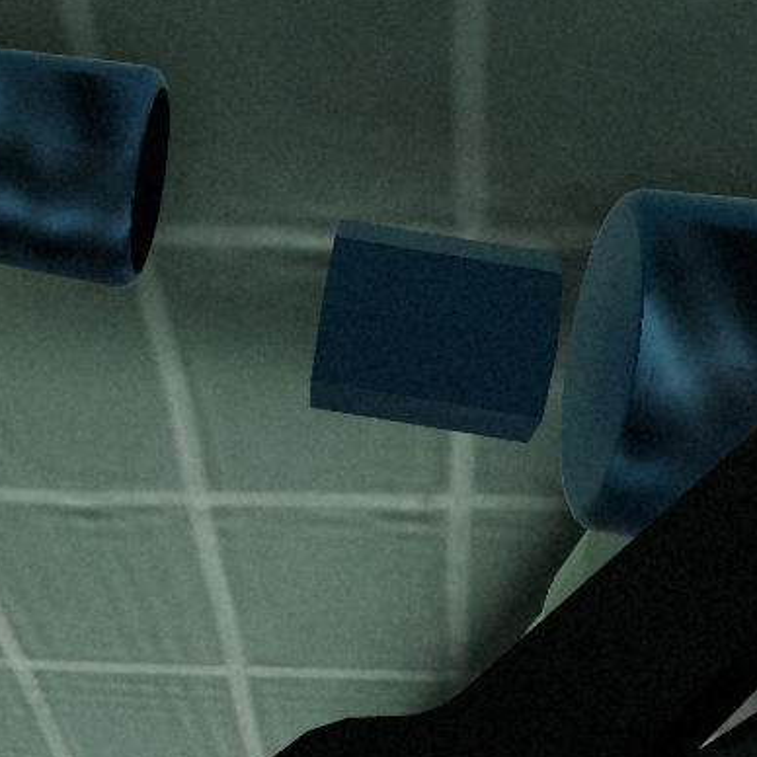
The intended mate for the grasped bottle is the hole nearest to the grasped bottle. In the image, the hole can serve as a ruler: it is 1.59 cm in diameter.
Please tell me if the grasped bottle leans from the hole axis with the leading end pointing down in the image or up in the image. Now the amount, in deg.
0.0°
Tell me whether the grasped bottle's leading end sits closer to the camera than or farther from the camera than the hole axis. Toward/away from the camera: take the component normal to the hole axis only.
closer
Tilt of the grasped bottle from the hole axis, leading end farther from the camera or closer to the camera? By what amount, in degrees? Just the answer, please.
farther, 4.4°
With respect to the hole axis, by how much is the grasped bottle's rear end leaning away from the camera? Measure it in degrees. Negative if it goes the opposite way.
-4.4
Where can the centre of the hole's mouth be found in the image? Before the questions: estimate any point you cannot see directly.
[150, 181]
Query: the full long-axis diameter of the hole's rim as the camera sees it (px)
188 px
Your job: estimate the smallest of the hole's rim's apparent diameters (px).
28 px
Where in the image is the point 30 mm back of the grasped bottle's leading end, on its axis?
[710, 373]
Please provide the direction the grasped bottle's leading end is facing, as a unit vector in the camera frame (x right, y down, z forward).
[-0.99, -0.16, 0.00]
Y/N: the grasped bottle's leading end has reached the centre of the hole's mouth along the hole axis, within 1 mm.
no
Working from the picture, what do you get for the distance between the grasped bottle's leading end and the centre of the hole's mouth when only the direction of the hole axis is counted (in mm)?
16.1 mm
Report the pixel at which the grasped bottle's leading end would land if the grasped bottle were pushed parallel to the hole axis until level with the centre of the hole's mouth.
[114, 279]
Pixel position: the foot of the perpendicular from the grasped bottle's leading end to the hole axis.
[336, 211]
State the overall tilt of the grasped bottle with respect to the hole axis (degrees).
4.4°
